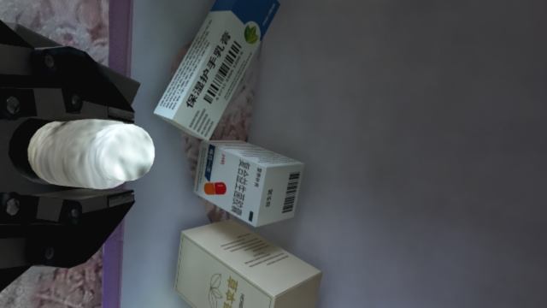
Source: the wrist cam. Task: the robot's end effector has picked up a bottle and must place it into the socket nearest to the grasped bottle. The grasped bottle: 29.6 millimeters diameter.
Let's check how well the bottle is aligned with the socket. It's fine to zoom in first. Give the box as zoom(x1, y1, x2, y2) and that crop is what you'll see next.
zoom(0, 30, 240, 270)
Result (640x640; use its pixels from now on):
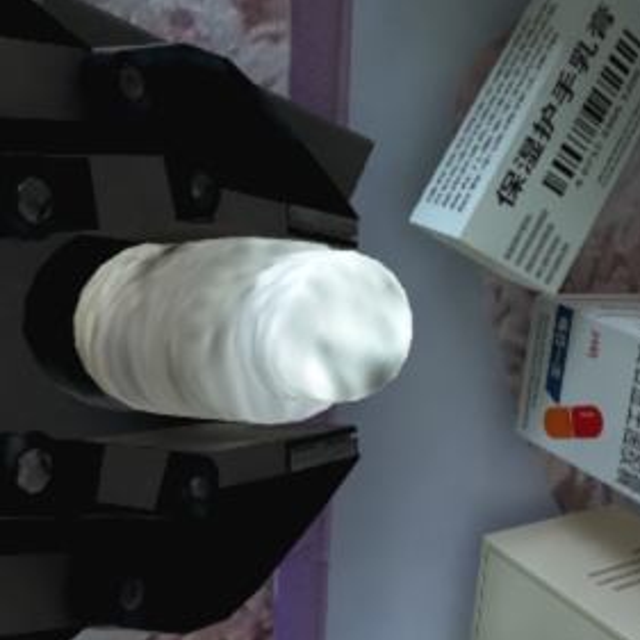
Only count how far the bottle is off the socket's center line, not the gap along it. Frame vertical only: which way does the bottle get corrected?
Toward the top
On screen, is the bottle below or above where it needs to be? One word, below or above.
below
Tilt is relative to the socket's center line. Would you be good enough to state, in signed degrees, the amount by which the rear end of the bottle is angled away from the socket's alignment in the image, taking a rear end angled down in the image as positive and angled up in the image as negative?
-12°
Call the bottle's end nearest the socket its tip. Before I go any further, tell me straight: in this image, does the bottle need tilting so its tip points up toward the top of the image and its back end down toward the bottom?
Yes
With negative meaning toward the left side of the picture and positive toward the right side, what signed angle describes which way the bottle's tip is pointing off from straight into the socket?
-14°
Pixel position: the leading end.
(163, 327)
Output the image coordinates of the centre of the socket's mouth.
(145, 316)
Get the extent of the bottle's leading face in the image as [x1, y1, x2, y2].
[69, 244, 245, 410]
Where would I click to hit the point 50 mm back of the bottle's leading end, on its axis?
(331, 326)
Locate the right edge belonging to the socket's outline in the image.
(250, 294)
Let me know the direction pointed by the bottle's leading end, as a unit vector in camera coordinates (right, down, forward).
[-0.82, 0.00, 0.57]
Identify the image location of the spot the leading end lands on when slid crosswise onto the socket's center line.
(154, 324)
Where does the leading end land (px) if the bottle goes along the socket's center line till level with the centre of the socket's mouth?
(155, 319)
